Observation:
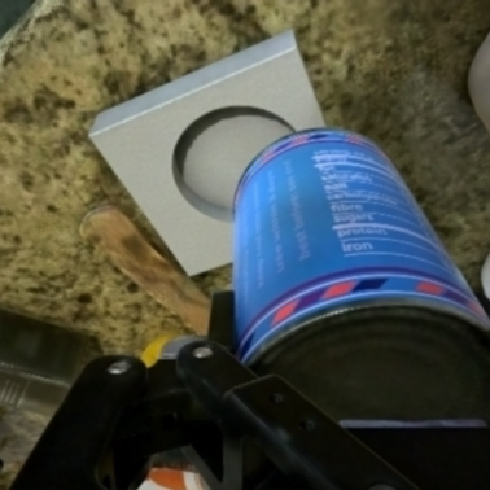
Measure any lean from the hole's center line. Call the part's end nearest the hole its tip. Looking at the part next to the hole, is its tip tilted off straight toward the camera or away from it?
Its tip is tilted off away from the camera.
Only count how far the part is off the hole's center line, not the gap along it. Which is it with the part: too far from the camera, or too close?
Too close to the camera, 23 mm.
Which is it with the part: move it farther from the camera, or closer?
Move it farther from the camera, 23 mm.
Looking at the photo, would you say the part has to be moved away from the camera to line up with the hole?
Yes
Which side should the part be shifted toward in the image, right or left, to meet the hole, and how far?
Left, 37 mm
